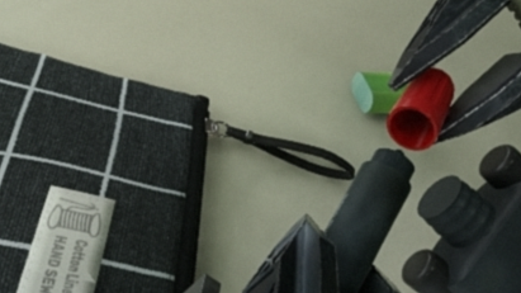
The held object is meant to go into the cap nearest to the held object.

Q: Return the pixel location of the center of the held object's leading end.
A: (400, 150)
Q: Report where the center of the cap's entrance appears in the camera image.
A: (411, 128)
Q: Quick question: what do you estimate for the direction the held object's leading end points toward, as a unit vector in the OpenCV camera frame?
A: [0.47, -0.79, 0.39]
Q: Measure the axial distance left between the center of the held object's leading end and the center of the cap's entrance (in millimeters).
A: 12.8 mm
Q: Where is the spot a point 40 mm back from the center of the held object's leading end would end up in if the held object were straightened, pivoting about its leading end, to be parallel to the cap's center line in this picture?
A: (360, 226)
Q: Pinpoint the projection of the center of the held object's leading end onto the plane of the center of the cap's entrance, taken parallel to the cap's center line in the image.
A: (411, 130)
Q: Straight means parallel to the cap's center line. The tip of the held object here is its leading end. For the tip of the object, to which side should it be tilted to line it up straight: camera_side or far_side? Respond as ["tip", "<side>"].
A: ["tip", "far_side"]
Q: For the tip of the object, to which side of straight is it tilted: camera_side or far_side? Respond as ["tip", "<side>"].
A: ["tip", "camera_side"]
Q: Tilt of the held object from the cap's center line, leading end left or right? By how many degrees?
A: right, 1 degree
